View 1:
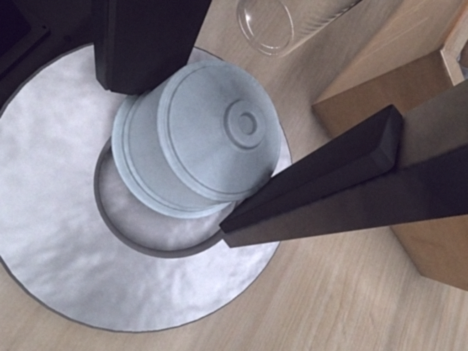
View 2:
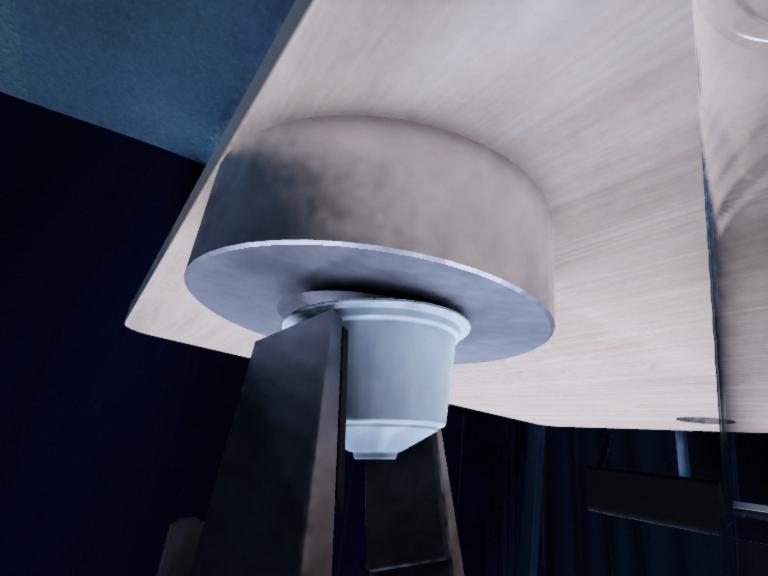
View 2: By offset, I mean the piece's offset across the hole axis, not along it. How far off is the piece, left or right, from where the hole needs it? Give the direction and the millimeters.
2.7 mm right
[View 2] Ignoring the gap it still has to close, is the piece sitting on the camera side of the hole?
Yes
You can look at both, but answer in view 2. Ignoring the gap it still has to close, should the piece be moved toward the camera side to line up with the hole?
No
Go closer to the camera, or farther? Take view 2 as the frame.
Farther.
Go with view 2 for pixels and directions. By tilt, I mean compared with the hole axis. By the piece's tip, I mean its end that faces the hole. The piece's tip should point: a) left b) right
b
